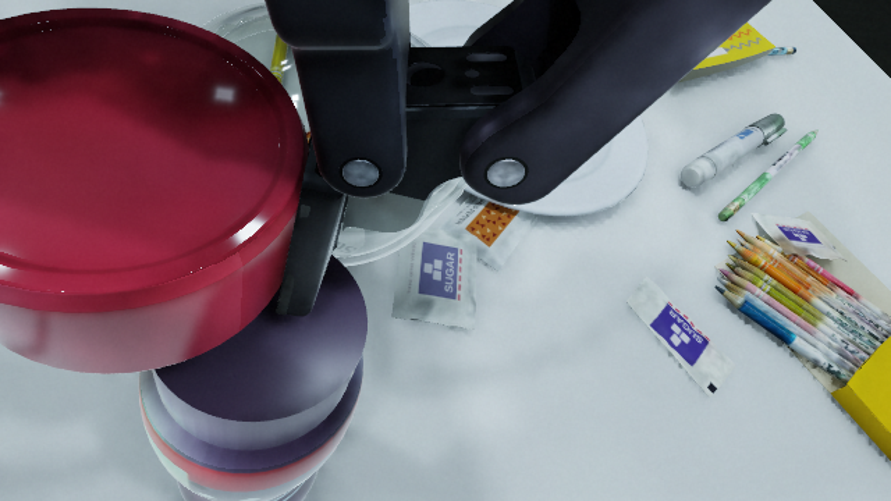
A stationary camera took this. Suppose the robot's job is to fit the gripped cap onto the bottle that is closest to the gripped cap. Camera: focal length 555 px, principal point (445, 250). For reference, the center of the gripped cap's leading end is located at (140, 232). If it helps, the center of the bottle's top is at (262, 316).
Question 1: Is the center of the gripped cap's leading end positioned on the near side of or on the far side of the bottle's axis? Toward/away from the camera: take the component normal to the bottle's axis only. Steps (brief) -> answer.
Leading end at (140, 232), bottle at (262, 316)
Gap along the axis ≈ 14.2 mm
Pushed straight on, it lands at (150, 274)
Its miss has a component of 51.6 px to the far side
Scale that way ≈ 4.44 px/mm
Offset = 51.6 / 4.44 = 11.6 mm
So: far side

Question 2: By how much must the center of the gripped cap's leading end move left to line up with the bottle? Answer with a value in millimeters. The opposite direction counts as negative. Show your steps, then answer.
Leading end at (140, 232), bottle at (262, 316)
Gap along the axis ≈ 14.2 mm
Pushed straight on, it lands at (150, 274)
Its miss has a component of 109.1 px left
Scale that way ≈ 5.56 px/mm
Offset = 109.1 / 5.56 = 19.6 mm
So: -19.6

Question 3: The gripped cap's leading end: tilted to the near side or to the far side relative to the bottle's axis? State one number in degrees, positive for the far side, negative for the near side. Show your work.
If it were straight, the gripped cap would be seen about 36° from end-on
It's seen about 32° from end-on
Its back end leans 36 - 32 = 4° to the near side, so its leading end points to the far side
So: 4

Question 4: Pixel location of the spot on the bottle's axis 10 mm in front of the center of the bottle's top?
(265, 291)

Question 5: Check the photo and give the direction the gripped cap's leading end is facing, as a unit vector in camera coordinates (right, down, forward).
[-0.32, 0.49, 0.81]

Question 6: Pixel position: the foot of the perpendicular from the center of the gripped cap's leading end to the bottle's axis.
(266, 279)
